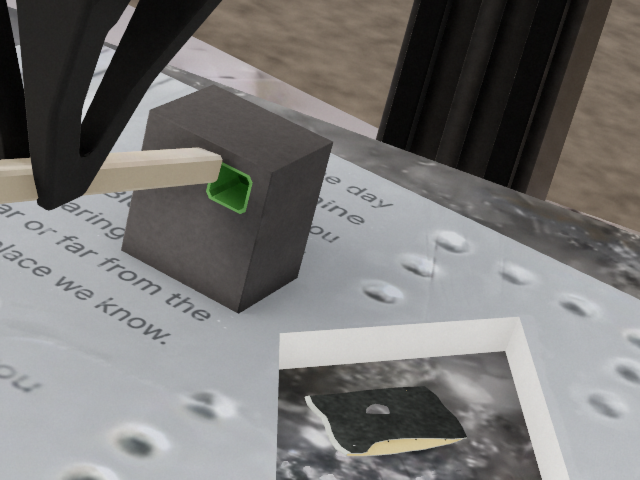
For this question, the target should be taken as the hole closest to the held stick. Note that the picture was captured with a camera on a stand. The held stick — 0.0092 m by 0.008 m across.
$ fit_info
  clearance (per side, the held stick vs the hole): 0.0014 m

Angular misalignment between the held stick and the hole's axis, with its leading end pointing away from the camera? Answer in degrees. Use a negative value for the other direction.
10

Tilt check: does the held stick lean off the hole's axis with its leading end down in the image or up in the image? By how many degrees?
Down, 10°

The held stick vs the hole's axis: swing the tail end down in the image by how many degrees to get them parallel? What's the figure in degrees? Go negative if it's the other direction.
10

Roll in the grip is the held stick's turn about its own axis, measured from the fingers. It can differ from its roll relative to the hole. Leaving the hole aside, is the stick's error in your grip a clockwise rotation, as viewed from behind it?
No

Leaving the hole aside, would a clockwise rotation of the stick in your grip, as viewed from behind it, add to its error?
No

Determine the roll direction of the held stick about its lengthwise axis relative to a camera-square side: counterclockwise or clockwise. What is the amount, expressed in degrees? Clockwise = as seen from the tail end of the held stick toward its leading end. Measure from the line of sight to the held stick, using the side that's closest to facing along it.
Clockwise, 22°

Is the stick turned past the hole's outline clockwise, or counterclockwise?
counterclockwise

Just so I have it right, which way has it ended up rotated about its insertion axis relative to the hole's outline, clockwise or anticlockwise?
Anticlockwise

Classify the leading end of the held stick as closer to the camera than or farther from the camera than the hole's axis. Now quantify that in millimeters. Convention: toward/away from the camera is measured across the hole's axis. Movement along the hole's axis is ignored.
Farther, 0.6 mm

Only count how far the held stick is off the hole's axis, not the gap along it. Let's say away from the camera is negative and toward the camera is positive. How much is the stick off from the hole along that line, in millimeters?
-0.6 mm
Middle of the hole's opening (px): x=229, y=187
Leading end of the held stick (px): x=206, y=164
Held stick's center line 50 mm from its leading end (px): x=107, y=172
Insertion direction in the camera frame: [0.51, -0.30, 0.81]
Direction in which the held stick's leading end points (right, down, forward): [0.44, -0.08, 0.90]
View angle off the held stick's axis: 30°
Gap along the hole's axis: 4.2 mm
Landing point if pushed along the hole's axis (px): x=214, y=161
